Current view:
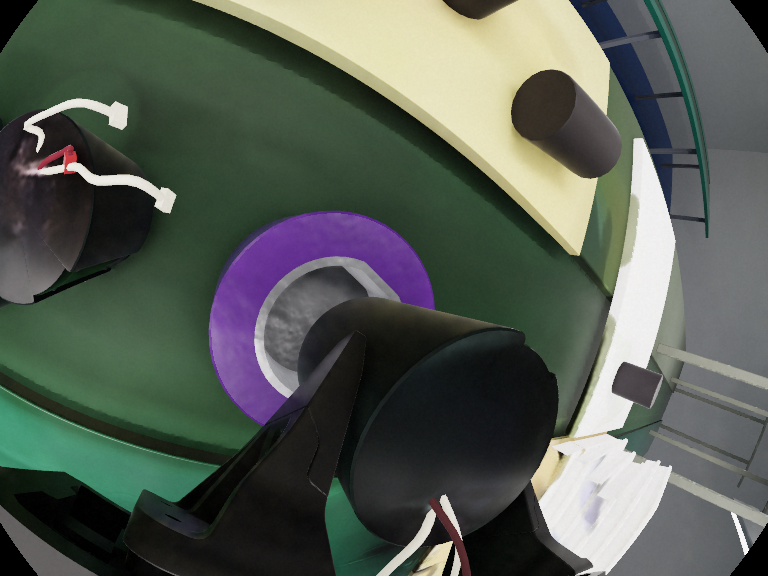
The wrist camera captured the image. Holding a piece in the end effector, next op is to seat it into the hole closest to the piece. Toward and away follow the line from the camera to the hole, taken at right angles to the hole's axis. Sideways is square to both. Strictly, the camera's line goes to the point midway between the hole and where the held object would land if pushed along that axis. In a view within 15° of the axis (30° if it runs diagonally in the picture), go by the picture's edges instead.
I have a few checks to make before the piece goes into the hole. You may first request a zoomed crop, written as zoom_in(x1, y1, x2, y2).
zoom_in(150, 60, 610, 520)
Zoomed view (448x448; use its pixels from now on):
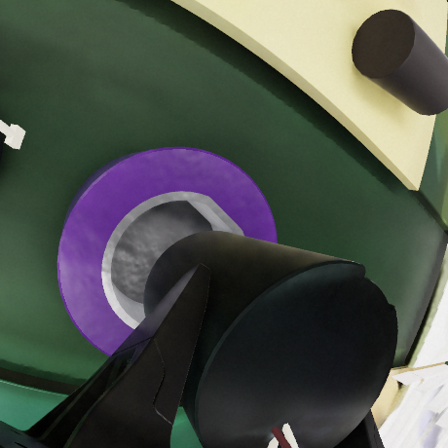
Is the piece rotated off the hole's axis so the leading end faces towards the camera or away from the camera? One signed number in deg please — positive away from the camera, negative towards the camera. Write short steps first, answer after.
If it were straight, the piece would be seen about 35° from end-on
It's seen about 25° from end-on
Its back end leans 35 - 25 = 10° towards the camera, so its leading end points away from the camera
Answer: 10
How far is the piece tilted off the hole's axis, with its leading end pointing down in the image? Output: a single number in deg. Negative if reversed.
1
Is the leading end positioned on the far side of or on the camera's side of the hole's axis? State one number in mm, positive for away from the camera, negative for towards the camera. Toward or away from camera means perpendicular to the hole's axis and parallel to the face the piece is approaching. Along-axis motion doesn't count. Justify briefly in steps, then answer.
Leading end at [209, 296], hole at [180, 270]
Gap along the axis ≈ 10.2 mm
Pushed straight in, it lands at [202, 290]
Its miss has a component of 29.9 px away from the camera
Scale that way ≈ 1.48 px/mm
Offset = 29.9 / 1.48 = 20.2 mm
Answer: 20.2
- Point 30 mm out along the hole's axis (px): [201, 290]
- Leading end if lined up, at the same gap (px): [186, 276]
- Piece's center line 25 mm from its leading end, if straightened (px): [230, 315]
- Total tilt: 10°
